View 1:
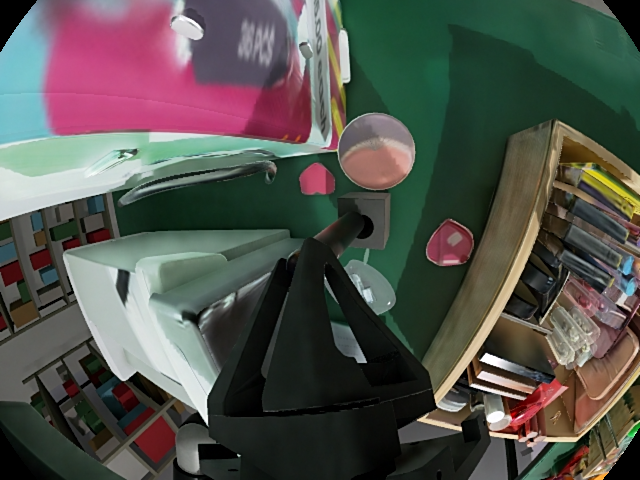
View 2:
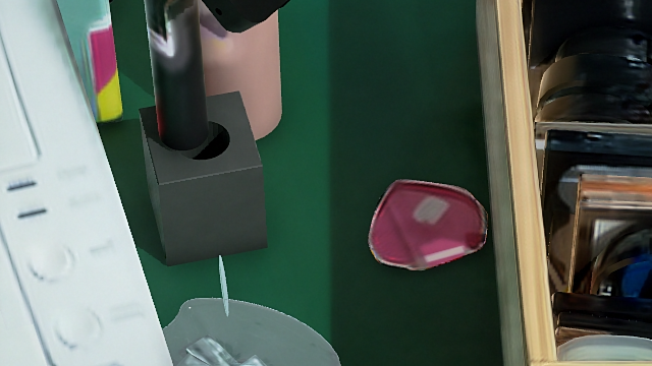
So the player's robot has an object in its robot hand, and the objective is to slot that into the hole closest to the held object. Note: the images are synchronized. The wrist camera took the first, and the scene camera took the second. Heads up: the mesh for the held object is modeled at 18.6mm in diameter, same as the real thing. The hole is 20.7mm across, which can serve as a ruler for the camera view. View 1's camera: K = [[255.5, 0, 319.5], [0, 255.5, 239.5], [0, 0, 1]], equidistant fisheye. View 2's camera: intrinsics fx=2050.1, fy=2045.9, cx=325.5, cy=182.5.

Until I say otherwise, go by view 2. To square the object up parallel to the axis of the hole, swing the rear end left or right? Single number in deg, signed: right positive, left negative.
0.0

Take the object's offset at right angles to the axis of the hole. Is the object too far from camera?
Yes
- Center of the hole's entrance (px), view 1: (361, 226)
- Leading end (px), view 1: (353, 222)
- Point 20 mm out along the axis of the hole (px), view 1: (355, 233)
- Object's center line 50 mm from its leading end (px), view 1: (335, 239)
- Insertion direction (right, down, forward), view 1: [0.35, -0.29, 0.89]
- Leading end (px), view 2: (184, 134)
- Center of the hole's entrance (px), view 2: (202, 140)
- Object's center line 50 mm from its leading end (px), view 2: (174, 34)
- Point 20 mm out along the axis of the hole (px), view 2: (198, 101)
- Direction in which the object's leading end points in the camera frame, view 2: [0.02, 0.69, 0.72]
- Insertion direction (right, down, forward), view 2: [0.02, 0.69, 0.72]
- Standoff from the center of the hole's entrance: 1.1 mm
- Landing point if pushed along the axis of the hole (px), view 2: (184, 136)
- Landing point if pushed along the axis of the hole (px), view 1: (353, 221)
